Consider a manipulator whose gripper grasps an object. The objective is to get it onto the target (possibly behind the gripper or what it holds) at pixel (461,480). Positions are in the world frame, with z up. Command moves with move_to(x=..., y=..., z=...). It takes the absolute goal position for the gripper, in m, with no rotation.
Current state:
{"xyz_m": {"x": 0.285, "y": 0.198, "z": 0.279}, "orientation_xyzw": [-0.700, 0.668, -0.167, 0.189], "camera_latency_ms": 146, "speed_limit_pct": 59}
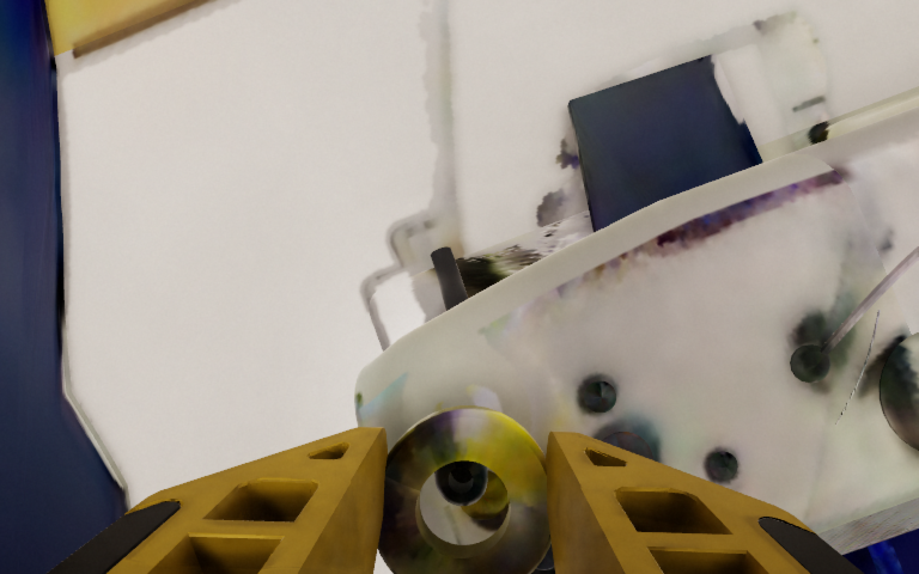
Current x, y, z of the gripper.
{"x": 0.285, "y": 0.198, "z": 0.279}

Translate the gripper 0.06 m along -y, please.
move_to(x=0.285, y=0.138, z=0.279)
